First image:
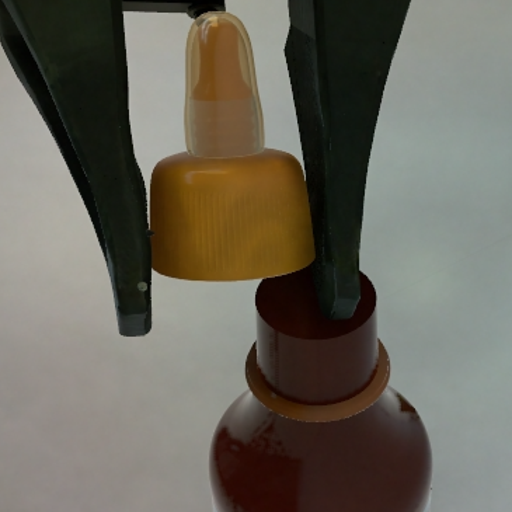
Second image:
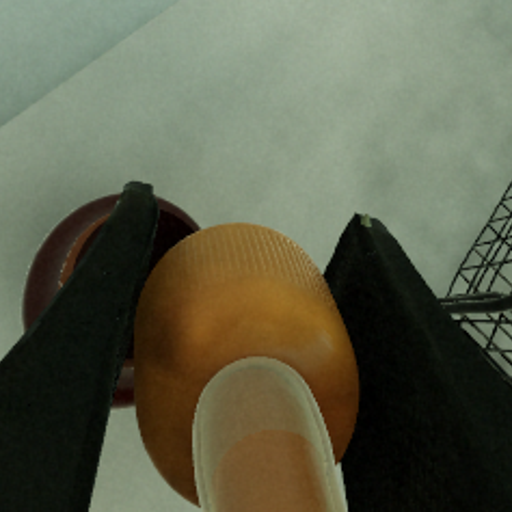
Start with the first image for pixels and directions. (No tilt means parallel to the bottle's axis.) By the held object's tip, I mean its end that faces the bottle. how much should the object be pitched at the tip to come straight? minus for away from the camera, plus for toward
-28°

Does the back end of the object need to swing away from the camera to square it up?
No

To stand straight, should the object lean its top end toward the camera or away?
toward

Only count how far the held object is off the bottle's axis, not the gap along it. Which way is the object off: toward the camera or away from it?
Away from the camera, 3.0 mm.

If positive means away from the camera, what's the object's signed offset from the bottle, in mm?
+3.0 mm

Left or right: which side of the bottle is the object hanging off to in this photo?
left

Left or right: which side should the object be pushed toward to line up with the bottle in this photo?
right

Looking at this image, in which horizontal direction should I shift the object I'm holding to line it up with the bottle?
To the right.
